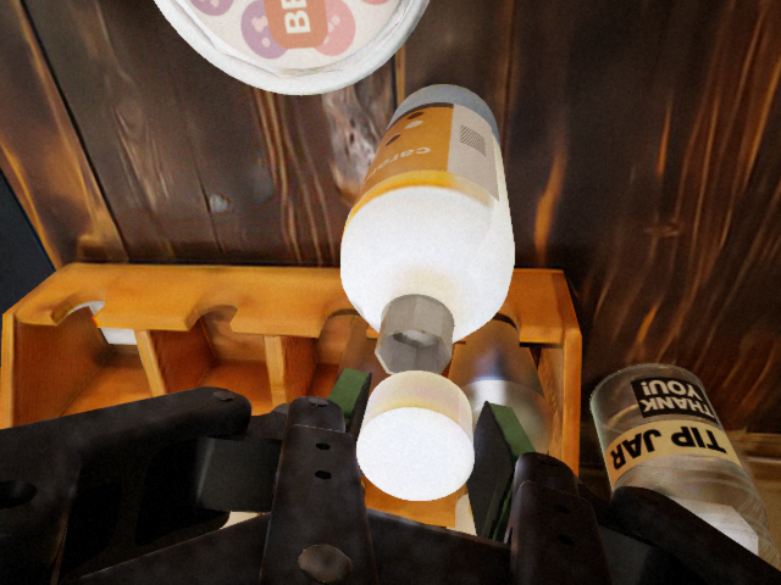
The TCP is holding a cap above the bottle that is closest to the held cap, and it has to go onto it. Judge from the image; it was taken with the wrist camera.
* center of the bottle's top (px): (412, 355)
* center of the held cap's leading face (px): (418, 415)
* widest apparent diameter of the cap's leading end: 105 px
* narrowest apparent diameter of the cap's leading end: 85 px
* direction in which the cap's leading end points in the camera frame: [0.12, -0.39, 0.91]
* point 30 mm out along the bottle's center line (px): (403, 423)
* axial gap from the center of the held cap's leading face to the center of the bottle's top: 26 mm
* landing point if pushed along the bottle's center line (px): (424, 357)
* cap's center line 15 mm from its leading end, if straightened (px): (414, 456)
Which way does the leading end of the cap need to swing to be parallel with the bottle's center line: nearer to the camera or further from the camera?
nearer
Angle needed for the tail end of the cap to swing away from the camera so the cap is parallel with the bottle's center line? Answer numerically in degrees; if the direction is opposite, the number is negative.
14
